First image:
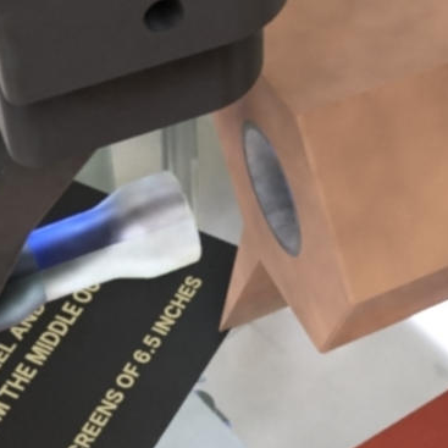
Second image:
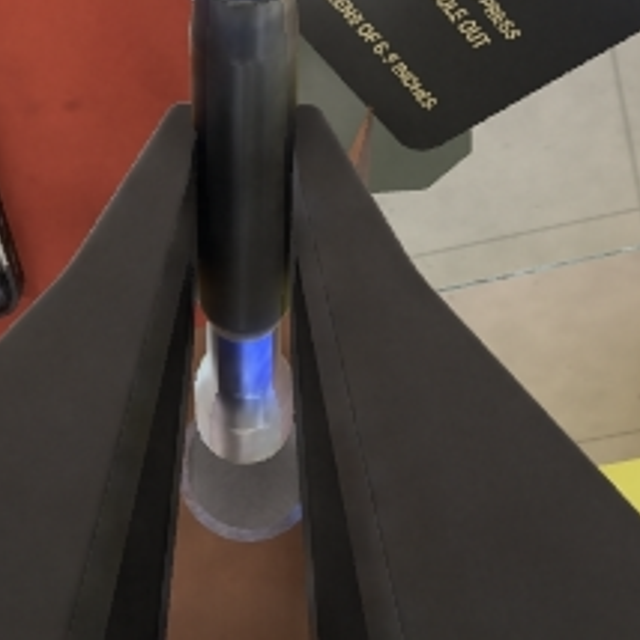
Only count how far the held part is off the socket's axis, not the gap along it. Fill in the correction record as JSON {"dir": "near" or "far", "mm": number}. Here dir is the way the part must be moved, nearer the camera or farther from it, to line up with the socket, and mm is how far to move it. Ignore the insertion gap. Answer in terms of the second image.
{"dir": "far", "mm": 1.8}
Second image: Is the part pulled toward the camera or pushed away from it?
pulled
